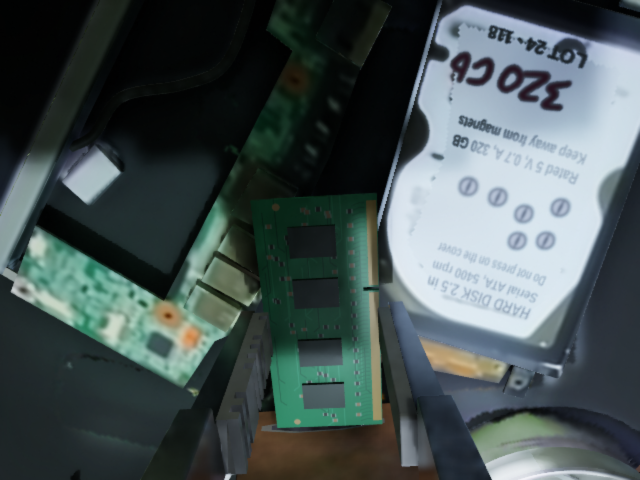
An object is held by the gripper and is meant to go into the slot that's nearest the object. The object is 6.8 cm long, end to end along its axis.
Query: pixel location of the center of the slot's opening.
(322, 424)
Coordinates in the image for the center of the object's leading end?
(329, 424)
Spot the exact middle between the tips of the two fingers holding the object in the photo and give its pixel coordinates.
(322, 328)
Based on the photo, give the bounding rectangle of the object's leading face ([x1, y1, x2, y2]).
[277, 421, 382, 427]
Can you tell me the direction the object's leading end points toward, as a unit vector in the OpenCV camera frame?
[0.06, 0.93, 0.35]
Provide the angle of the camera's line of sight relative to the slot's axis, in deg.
37
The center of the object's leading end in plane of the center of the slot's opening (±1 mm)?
no
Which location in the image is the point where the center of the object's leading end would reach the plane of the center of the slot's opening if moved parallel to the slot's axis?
(331, 438)
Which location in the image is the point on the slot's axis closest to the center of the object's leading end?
(320, 411)
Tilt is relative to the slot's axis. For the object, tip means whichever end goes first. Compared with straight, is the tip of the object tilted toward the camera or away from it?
The tip is tilted 12° toward the camera.
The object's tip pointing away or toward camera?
toward
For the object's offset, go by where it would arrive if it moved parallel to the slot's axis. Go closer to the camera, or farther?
Farther.
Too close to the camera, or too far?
Too close.
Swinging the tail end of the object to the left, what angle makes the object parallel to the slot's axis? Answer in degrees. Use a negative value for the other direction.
4
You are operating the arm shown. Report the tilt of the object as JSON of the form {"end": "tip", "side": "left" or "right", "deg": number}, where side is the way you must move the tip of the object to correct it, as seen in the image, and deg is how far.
{"end": "tip", "side": "right", "deg": 4}
